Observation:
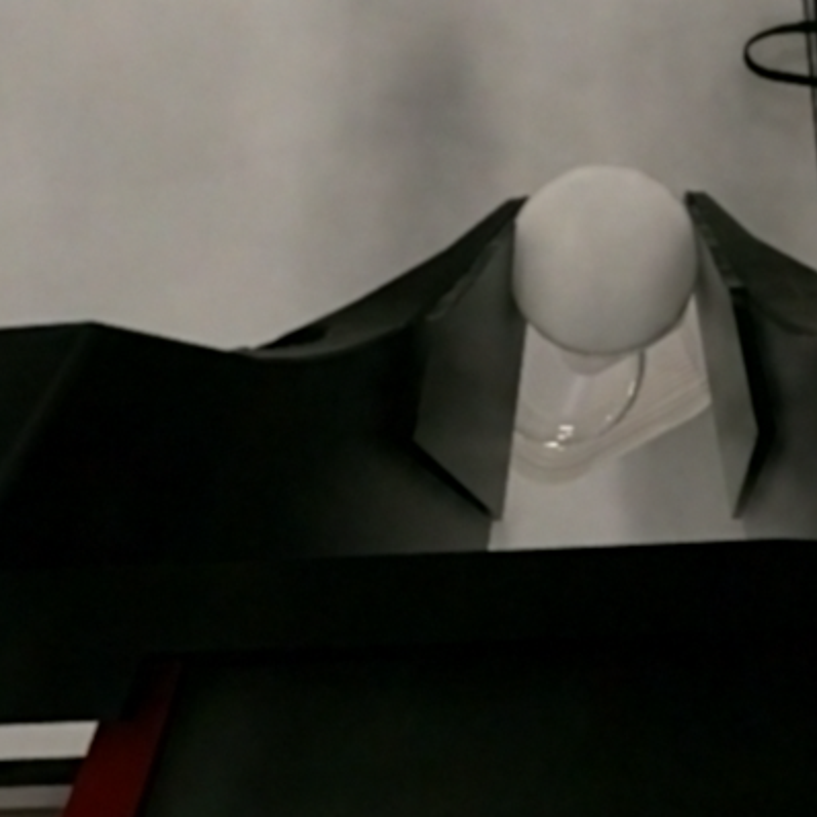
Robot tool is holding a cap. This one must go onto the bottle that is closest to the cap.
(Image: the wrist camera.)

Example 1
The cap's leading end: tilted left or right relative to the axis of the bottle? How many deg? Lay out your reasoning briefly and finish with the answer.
Leading end at [605, 263]
10 mm back along its center line: [602, 254]
If it were straight, that would be at [603, 266]
The difference has a component of 0.7 px left
At about 4.94 px/mm, that's 0.7 / 4.94 = 0.1 mm
Its tail end leans asin(0.1 / 10) = 1° that way, so its leading end points right
Answer: 1° right
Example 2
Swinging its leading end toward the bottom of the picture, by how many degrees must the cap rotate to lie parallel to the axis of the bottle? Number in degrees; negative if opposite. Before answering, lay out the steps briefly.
Leading end at [605, 263]
10 mm back along its center line: [602, 254]
If it were straight, that would be at [603, 266]
The difference has a component of 11.6 px toward the top of the picture
At about 5.06 px/mm, that's 11.6 / 5.06 = 2.3 mm
Its tail end leans asin(2.3 / 10) = 13° that way, so its leading end points toward the bottom of the picture
Answer: -13
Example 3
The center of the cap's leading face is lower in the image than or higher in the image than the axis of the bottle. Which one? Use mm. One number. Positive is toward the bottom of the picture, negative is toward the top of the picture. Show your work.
Leading end at [605, 263], bottle at [555, 367]
Gap along the axis ≈ 8.0 mm
Pushed straight on, it lands at [607, 261]
Its miss has a component of 105.4 px toward the top of the picture
Scale that way ≈ 4.57 px/mm
Offset = 105.4 / 4.57 = 23.1 mm
Answer: -23.1
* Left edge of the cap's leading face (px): [516, 263]
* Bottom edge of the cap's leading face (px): [603, 360]
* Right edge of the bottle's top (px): [633, 367]
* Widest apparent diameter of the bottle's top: 165 px
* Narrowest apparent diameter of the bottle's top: 155 px
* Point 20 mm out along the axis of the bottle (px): [541, 389]
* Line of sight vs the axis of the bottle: 14°
